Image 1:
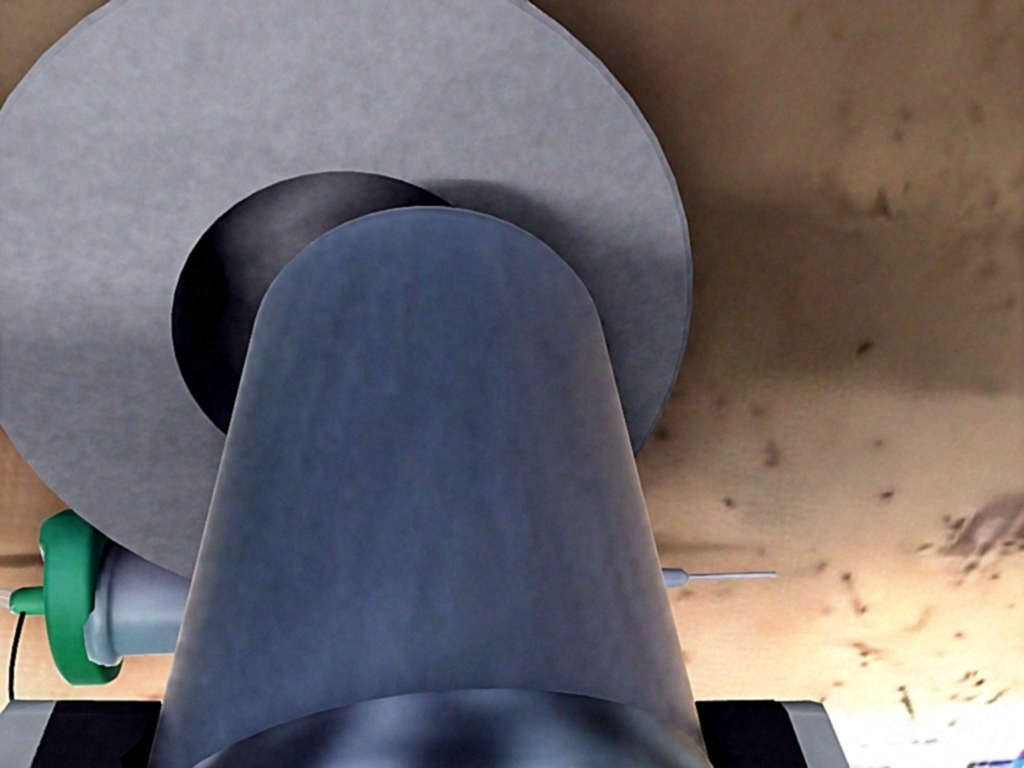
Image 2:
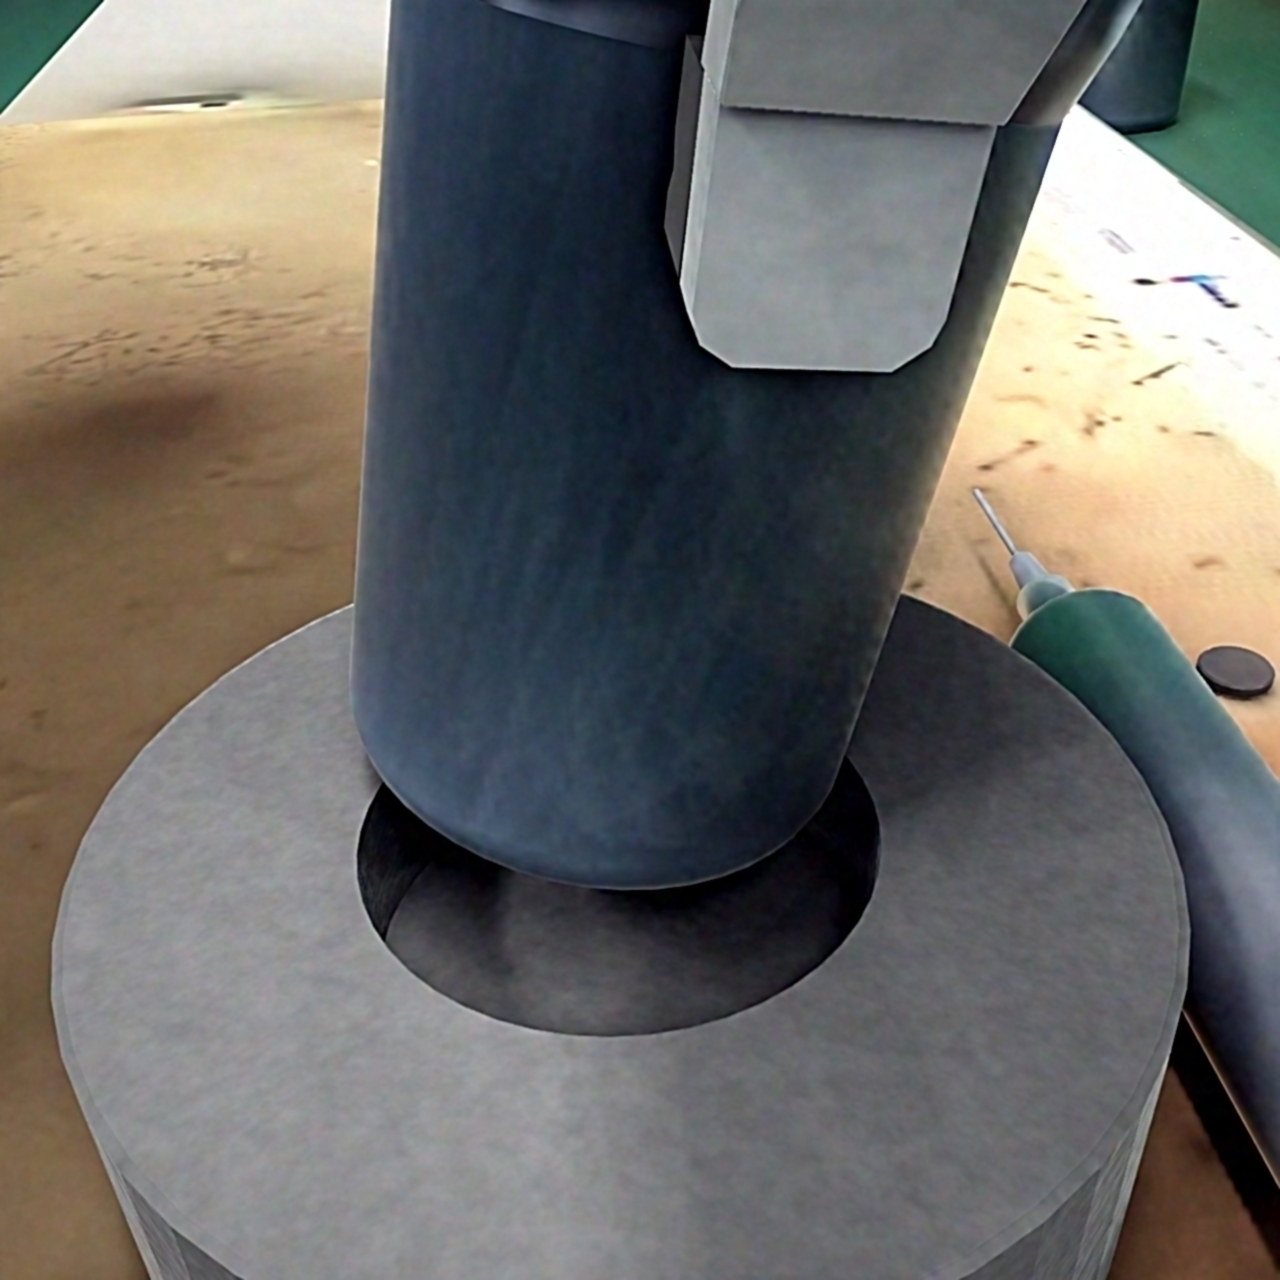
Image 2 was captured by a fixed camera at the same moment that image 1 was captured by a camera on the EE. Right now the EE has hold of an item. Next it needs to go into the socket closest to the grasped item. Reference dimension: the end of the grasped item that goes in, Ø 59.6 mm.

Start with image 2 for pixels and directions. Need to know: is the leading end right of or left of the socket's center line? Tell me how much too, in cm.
0.2 cm left
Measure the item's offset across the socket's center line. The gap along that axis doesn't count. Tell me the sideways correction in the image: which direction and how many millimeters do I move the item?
Right, 2 mm
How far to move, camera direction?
14 mm toward the camera.
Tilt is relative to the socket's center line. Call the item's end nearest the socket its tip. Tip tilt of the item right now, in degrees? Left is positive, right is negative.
+11°
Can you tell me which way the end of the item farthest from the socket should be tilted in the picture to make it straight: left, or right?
Left
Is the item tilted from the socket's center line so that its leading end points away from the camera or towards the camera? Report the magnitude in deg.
3 deg away
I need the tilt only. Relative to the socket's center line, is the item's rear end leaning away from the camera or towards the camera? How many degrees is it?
3 deg towards
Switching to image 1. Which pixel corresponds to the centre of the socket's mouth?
[350, 338]
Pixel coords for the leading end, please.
[430, 349]
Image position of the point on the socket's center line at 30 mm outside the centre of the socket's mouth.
[350, 428]
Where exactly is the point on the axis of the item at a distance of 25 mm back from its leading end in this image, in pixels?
[431, 449]
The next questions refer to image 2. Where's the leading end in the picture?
[595, 718]
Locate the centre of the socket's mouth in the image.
[618, 827]
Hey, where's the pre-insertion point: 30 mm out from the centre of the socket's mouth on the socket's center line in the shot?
[607, 615]
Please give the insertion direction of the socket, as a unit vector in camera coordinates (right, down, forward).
[0.03, 0.82, 0.58]
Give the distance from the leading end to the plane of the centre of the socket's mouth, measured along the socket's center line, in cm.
0.6
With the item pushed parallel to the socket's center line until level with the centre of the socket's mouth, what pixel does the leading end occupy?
[598, 753]
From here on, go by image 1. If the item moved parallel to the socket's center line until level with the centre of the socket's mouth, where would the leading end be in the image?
[428, 334]
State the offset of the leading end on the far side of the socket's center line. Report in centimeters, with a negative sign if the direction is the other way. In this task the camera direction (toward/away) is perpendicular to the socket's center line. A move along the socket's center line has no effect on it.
0.0
